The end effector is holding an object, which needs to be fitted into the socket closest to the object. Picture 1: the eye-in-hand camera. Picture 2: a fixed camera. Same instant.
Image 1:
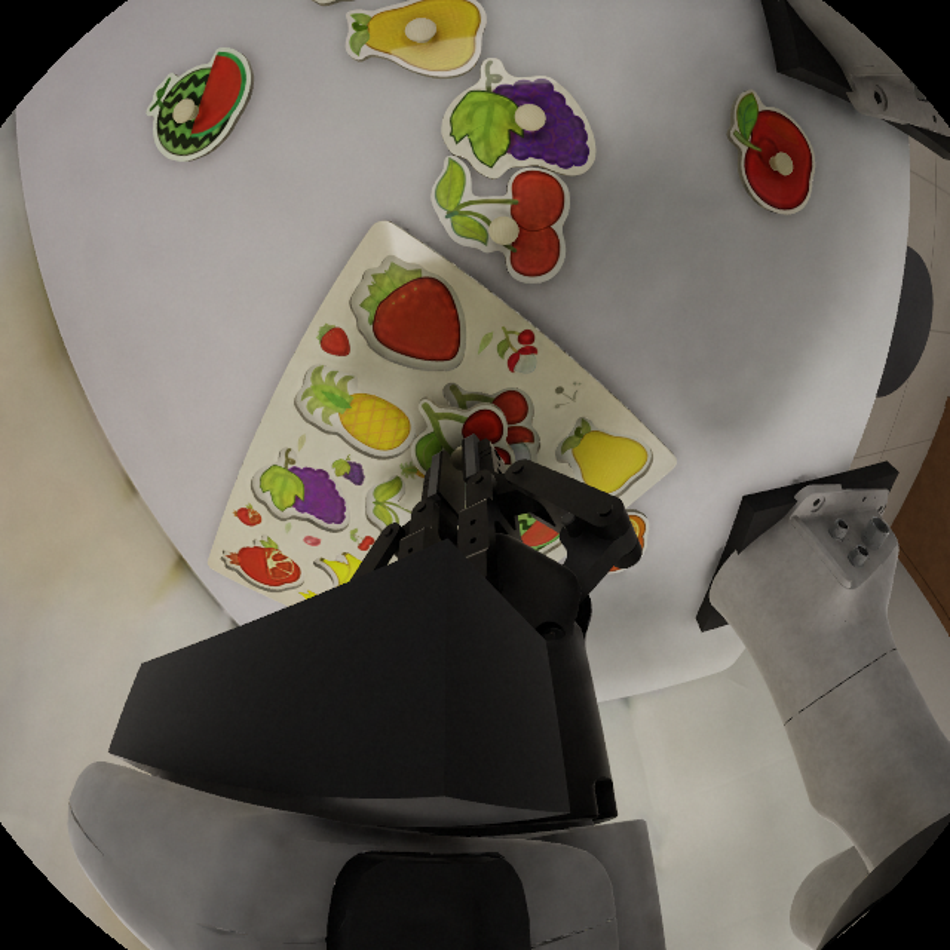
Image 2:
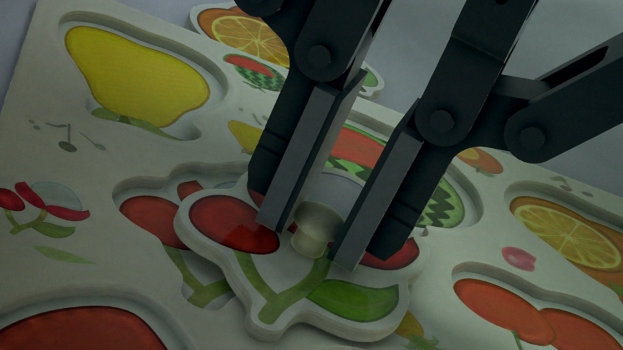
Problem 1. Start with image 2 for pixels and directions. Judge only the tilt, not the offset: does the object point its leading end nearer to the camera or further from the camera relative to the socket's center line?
Further

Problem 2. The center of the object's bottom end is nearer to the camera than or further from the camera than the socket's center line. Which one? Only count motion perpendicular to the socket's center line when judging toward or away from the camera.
Nearer

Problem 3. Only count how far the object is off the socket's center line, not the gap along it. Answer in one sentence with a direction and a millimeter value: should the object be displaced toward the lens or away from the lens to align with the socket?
It should be displaced 2.9 mm away from the lens.
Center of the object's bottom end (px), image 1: (463, 454)
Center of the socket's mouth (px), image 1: (488, 440)
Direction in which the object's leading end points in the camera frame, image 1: [0.00, -0.55, 0.84]
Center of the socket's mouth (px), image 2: (250, 235)
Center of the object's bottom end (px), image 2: (310, 256)
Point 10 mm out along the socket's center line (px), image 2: (266, 201)
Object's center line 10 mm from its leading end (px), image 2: (327, 223)
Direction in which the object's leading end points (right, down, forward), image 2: [-0.38, 0.79, 0.49]
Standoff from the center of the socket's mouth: 3.6 mm
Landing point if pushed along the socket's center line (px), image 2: (304, 268)
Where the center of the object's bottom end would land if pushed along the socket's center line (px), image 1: (463, 450)

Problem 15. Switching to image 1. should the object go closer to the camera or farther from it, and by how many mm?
closer to the camera, 5.8 mm
